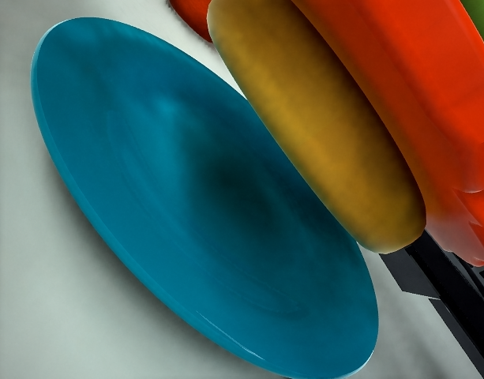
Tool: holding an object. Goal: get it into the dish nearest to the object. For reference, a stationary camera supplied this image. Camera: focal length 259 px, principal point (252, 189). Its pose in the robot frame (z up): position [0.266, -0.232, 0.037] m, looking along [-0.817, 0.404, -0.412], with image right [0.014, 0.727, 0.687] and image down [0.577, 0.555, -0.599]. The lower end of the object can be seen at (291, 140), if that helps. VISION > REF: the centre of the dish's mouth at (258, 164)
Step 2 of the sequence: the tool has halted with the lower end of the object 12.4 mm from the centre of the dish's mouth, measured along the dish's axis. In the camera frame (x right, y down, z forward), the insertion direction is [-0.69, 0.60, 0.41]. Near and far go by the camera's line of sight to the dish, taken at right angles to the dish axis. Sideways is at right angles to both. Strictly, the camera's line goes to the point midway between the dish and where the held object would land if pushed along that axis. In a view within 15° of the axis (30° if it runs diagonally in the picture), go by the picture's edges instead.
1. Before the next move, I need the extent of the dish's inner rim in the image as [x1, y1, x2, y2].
[72, 33, 368, 344]
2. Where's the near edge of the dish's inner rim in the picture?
(159, 251)
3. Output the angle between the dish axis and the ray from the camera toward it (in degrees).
70°
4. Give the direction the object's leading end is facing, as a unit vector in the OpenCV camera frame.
[-0.78, 0.54, 0.30]
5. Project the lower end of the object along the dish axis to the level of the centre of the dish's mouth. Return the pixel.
(255, 173)
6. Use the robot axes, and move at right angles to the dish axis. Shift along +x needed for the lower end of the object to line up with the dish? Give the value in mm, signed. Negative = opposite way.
-6.3
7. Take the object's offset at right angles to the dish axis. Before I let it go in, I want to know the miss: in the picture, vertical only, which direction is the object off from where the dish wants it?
Down
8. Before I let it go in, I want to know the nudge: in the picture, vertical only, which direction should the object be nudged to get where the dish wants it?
Up
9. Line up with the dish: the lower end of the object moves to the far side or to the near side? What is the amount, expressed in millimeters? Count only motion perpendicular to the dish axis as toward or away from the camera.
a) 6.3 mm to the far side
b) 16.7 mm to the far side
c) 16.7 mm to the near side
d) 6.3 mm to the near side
a
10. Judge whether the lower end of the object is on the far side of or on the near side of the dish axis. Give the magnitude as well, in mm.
near side, 6.3 mm
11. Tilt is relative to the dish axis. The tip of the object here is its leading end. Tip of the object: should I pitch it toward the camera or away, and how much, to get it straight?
Away, 6°
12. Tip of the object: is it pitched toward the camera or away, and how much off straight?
Toward, 6°
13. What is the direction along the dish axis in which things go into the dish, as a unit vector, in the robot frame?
[0.00, 0.00, -1.00]
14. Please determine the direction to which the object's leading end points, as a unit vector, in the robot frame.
[0.06, -0.15, -0.99]
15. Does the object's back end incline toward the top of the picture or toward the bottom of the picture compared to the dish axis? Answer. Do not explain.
down
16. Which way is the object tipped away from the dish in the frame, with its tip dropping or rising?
rising
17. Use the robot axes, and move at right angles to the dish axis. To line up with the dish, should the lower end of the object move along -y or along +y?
+y
